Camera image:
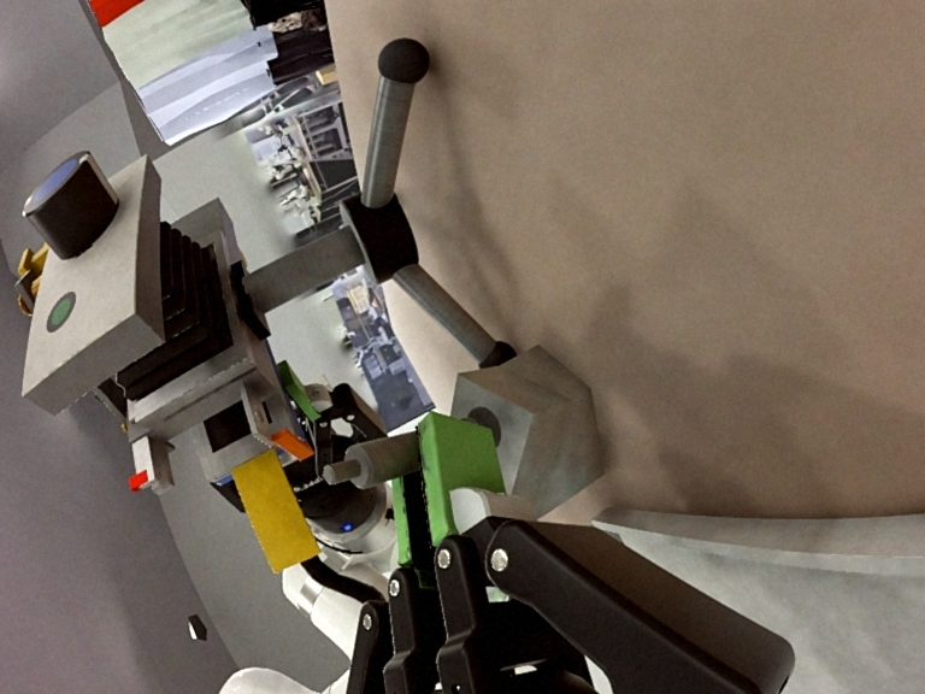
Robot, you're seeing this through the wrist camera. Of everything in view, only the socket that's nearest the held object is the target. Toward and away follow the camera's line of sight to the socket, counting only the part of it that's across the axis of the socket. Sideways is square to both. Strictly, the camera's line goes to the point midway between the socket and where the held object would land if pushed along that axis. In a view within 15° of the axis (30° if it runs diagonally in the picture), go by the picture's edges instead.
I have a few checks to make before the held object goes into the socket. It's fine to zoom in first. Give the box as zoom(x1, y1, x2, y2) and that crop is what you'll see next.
zoom(420, 370, 550, 500)
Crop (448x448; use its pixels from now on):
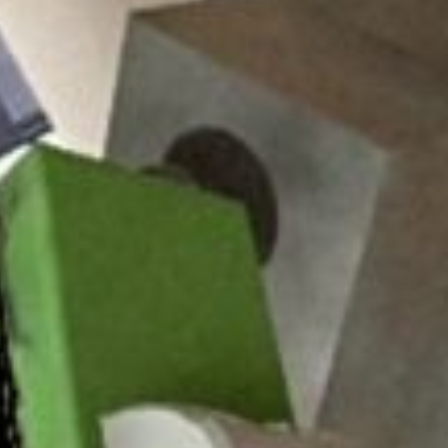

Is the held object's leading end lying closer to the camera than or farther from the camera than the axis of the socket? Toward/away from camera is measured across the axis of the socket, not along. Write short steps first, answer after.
Leading end at (222, 203), socket at (216, 205)
Gap along the axis ≈ 1.8 mm
Pushed straight in, it lands at (233, 199)
Its miss has a component of 18.3 px closer to the camera
Scale that way ≈ 6.5 px/mm
Offset = 18.3 / 6.5 = 2.8 mm
=> Closer

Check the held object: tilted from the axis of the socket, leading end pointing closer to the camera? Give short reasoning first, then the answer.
If it were straight, the held object would be seen about 45° from end-on
It's seen about 36° from end-on
Its rear end leans 45 - 36 = 9° closer to the camera, so its leading end points farther from the camera
=> No
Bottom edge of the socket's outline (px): (242, 282)
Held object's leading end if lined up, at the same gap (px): (205, 209)
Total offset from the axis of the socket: 2.8 mm
